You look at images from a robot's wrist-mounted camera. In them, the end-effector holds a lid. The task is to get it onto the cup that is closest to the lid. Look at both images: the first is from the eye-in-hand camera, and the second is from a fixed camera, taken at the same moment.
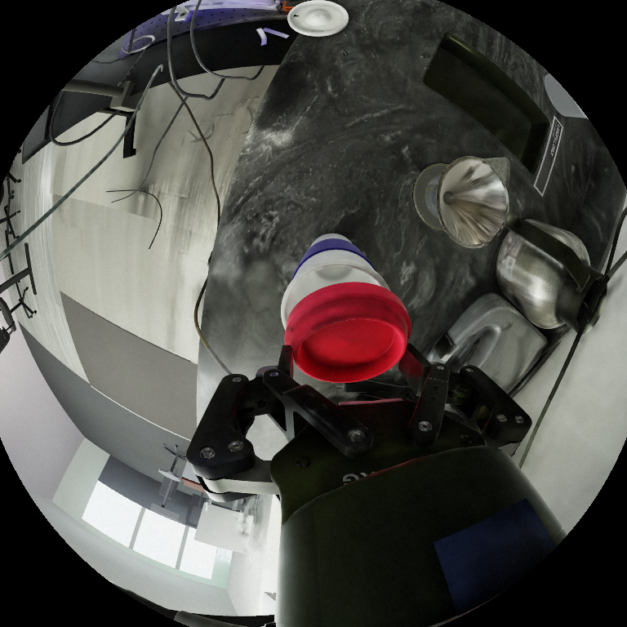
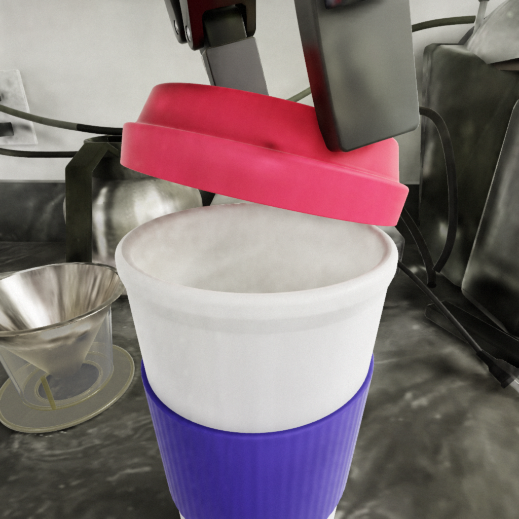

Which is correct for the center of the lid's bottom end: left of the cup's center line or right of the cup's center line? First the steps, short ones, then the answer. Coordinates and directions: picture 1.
Leading end at (347, 330), cup at (338, 316)
Gap along the axis ≈ 12.6 mm
Pushed straight on, it lands at (346, 321)
Its miss has a component of 7.4 px right
Scale that way ≈ 1.28 px/mm
Offset = 7.4 / 1.28 = 5.8 mm
=> right

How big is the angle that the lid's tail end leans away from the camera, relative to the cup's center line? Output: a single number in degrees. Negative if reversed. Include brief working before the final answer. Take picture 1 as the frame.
If it were straight, the lid would be seen about 35° from end-on
It's seen about 50° from end-on
Its tail end leans 50 - 35 = 15° away from the camera, so its leading end points toward the camera
=> 15

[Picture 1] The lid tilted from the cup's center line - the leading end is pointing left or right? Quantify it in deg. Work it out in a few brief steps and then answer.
Leading end at (347, 330)
20 mm back along its center line: (350, 352)
If it were straight, that would be at (349, 347)
The difference has a component of 0.5 px right
At about 1.48 px/mm, that's 0.5 / 1.48 = 0.3 mm
Its tail end leans asin(0.3 / 20) = 1° that way, so its leading end points left
=> 1° left

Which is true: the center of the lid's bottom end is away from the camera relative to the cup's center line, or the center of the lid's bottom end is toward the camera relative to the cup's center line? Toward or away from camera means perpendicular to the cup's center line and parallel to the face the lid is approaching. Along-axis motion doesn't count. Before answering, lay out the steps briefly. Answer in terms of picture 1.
Picture 1: leading end at (347, 330), cup at (338, 316)
Picture 2: leading end at (260, 191), cup at (256, 233)
Let g be the gap along the axis, d the offset away from picture 1's camera, and s the offset to the right in picture 1
s ≈ 5.8 mm
In picture 1 it looks 10.7 mm out along the axis: 0.52 g + 0.85 d - 0.03 s = 10.7
In picture 2 it looks 14.4 mm out along the axis: 0.95 g + 0.16 d + 0.28 s = 14.4
Solving: g = 12.6 mm, d = 5.1 mm
=> away
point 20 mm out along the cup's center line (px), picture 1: (339, 331)
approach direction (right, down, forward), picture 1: [0.04, -0.51, 0.86]
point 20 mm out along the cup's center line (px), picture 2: (256, 173)
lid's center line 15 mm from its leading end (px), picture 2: (270, 146)
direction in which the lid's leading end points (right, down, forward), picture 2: [-0.22, 0.95, 0.24]
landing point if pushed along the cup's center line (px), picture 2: (260, 227)
